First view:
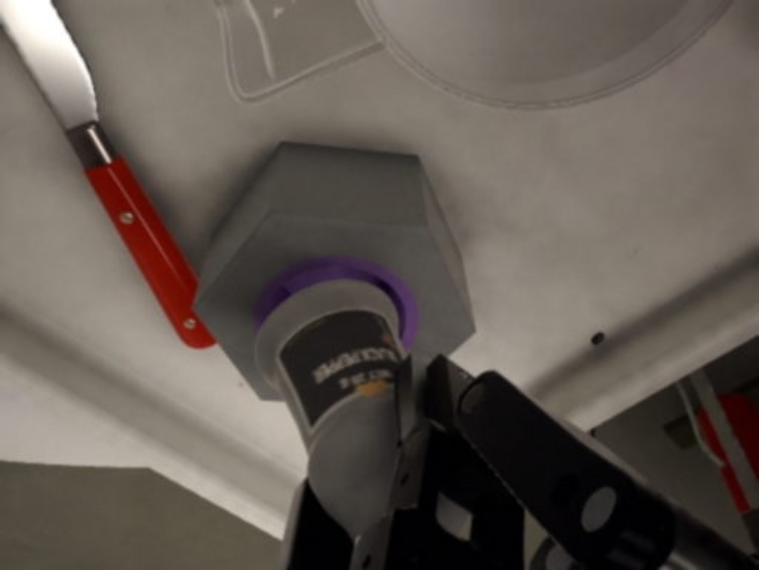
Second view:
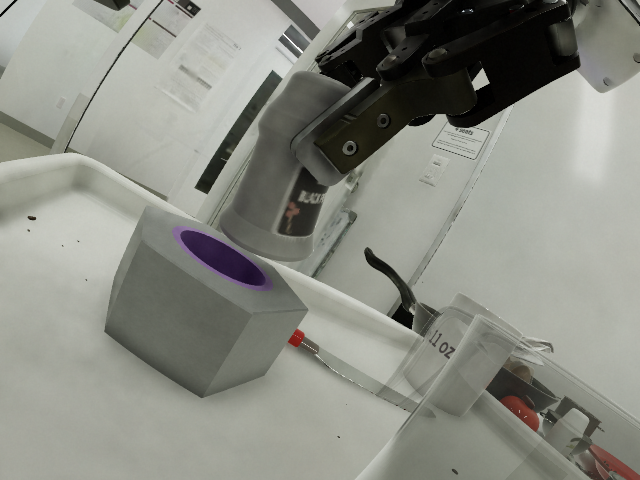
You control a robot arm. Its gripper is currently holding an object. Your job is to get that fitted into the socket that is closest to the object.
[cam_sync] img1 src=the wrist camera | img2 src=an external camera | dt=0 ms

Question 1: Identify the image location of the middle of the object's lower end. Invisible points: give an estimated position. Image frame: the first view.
[326, 336]

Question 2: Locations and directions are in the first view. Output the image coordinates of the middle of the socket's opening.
[336, 322]

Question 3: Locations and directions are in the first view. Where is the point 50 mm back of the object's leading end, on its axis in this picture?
[387, 467]

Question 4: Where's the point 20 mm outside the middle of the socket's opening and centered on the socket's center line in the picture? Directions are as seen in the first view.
[335, 364]

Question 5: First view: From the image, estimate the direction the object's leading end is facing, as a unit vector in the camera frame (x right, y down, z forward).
[-0.35, -0.61, 0.70]

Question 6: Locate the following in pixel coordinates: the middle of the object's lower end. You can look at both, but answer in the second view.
[265, 234]

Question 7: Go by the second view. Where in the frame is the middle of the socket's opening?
[223, 256]

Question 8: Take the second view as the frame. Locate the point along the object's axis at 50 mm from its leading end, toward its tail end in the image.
[308, 128]

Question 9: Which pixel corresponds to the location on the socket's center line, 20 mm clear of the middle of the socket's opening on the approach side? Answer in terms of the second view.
[245, 220]

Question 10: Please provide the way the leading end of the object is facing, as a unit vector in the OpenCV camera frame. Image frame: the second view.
[-0.39, 0.85, 0.36]

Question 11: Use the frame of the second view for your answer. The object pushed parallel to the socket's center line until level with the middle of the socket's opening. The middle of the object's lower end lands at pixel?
[243, 271]

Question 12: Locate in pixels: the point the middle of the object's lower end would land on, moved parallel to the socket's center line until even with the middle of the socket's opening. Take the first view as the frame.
[328, 294]

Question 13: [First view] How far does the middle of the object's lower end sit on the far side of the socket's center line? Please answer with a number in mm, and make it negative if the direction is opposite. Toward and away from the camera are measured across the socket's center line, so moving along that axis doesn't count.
-11.5

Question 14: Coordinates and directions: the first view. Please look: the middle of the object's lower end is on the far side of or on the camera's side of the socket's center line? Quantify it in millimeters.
camera's side, 11.5 mm

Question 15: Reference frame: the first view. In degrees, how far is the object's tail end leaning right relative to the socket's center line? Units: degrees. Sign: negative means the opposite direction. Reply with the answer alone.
19.3

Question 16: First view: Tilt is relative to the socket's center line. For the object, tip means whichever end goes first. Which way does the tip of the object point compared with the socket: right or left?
Left
